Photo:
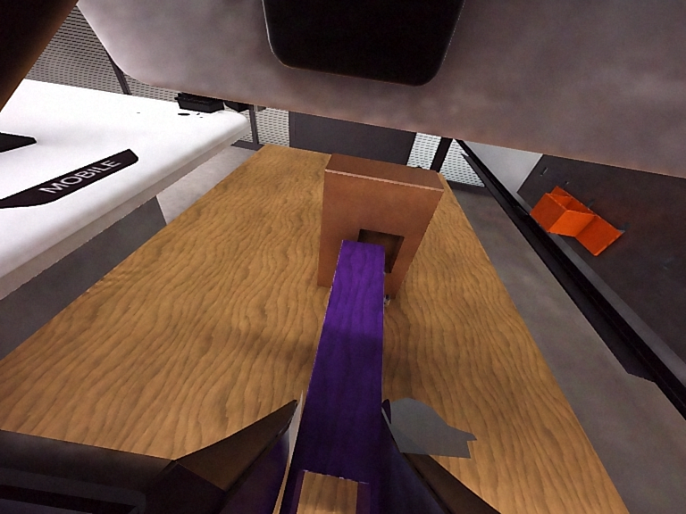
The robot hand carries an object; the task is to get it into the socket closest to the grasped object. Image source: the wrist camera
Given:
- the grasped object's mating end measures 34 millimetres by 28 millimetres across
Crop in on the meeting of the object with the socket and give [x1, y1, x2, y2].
[220, 150, 500, 430]
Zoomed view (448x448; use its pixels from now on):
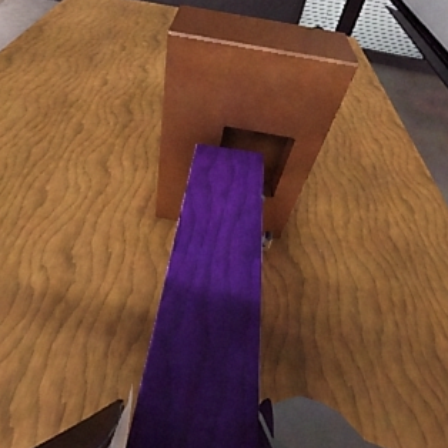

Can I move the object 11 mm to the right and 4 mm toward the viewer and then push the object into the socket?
No. Twist the object 3 degrees clockwise, as seen from its back end. Then make that move, and slide it straight in.
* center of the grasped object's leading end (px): x=224, y=176
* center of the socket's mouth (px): x=250, y=164
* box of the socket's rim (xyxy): [211, 125, 295, 198]
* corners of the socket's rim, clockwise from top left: x=224, y=125, x=295, y=138, x=272, y=198, x=211, y=187
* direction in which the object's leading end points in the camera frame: [0.14, -0.68, 0.72]
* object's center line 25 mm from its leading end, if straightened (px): x=220, y=219
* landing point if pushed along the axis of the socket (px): x=225, y=169
